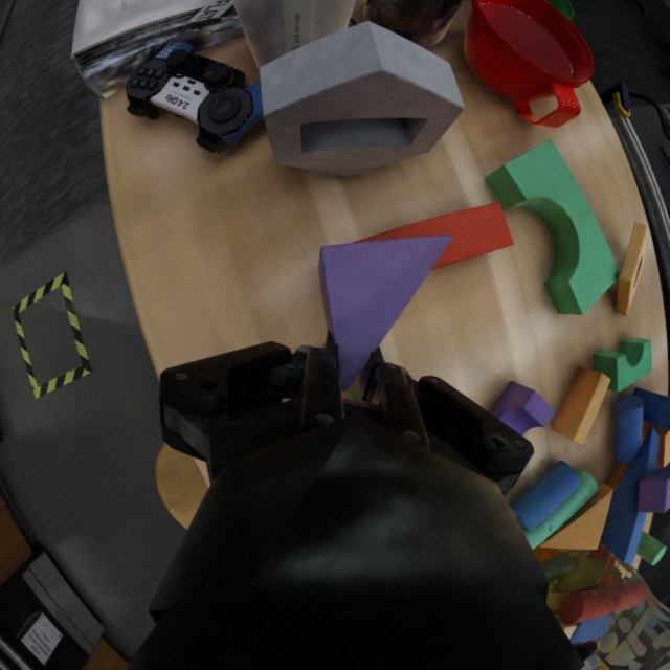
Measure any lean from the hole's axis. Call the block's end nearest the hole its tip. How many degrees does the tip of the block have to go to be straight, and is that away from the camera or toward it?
9°, toward the camera
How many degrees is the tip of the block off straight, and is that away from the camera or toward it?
9°, away from the camera
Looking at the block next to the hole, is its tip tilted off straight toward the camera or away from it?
Its tip is tilted off away from the camera.
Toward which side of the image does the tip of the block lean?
Left
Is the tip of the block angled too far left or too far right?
Too far left
